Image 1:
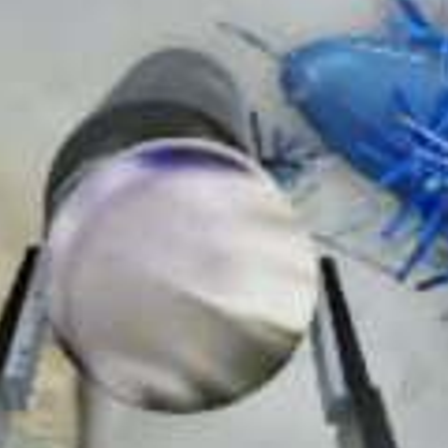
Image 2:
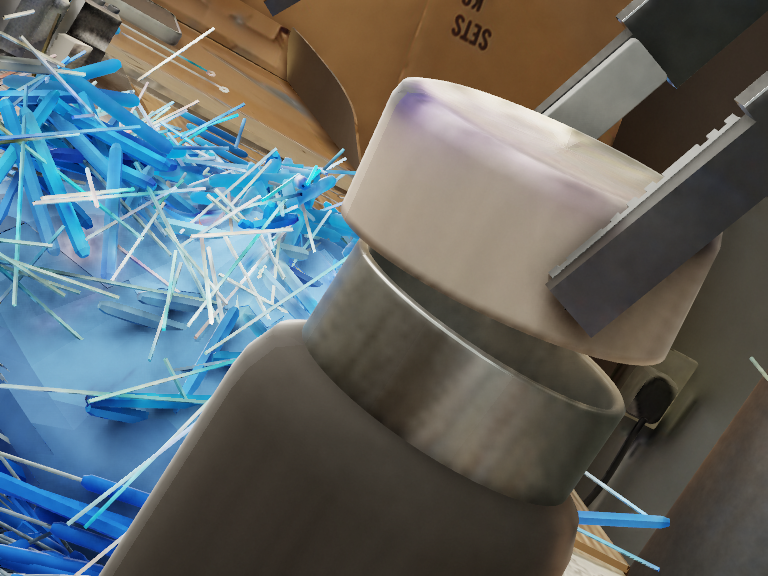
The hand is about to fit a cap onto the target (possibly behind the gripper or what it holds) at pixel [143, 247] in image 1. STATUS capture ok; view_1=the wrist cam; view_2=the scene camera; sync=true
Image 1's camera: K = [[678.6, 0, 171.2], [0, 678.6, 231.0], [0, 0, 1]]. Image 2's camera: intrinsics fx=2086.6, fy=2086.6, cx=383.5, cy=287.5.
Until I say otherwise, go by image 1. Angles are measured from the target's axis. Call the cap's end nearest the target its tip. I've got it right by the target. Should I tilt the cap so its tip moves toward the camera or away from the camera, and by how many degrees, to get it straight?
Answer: Tip toward the camera, 8°

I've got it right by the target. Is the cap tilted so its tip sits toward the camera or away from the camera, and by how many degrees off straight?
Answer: Tip away from the camera, 8°

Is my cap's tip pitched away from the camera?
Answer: Yes.

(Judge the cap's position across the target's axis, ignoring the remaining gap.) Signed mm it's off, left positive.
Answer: -11.0 mm
